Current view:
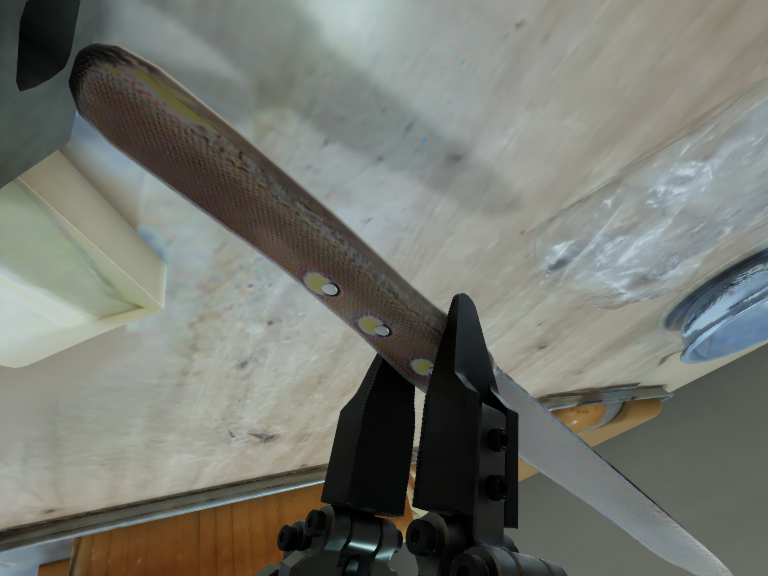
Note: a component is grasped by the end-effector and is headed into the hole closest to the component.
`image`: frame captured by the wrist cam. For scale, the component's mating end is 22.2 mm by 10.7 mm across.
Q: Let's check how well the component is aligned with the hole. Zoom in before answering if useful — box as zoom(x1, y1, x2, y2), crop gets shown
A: zoom(0, 0, 410, 410)
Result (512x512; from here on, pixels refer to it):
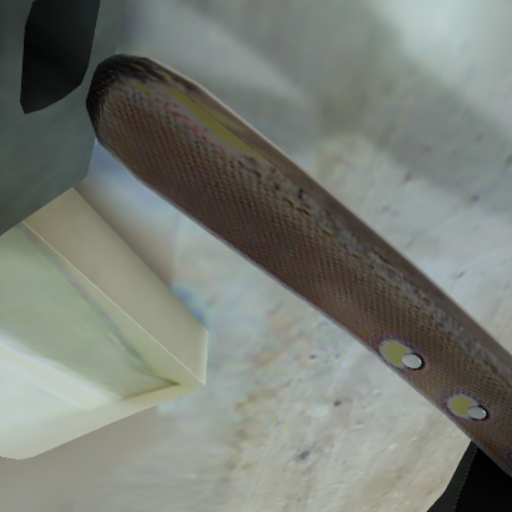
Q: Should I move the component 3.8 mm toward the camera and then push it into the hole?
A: No. Twist the component 5.7° counterclockwise, as seen from its rear end. Then make that move, and slide it straight in.
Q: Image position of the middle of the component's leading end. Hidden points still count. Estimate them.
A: [103, 81]
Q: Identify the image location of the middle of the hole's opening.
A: [60, 49]
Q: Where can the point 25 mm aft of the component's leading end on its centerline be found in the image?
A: [235, 187]
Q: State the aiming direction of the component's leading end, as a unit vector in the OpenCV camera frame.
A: [-0.71, -0.59, -0.37]
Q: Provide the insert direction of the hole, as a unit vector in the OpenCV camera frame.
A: [-0.71, -0.61, -0.36]
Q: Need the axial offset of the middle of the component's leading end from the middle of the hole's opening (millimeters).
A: 5.4
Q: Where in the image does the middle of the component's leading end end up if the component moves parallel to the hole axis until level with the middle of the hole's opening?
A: [71, 55]
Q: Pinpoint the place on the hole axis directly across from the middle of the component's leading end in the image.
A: [93, 76]
